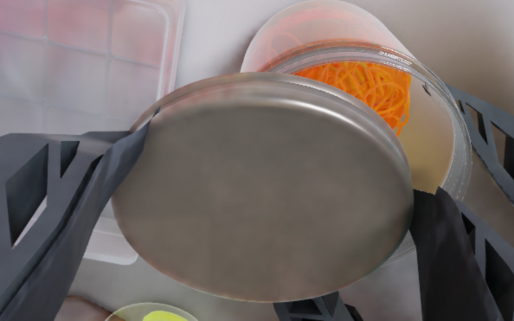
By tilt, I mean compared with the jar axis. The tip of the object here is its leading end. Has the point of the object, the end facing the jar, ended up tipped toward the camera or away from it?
Toward the camera

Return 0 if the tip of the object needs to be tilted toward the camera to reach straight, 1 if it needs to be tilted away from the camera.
1

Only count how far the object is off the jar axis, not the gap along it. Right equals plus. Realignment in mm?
24.5 mm

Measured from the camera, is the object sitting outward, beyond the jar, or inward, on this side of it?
Inward

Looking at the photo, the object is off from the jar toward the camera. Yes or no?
Yes
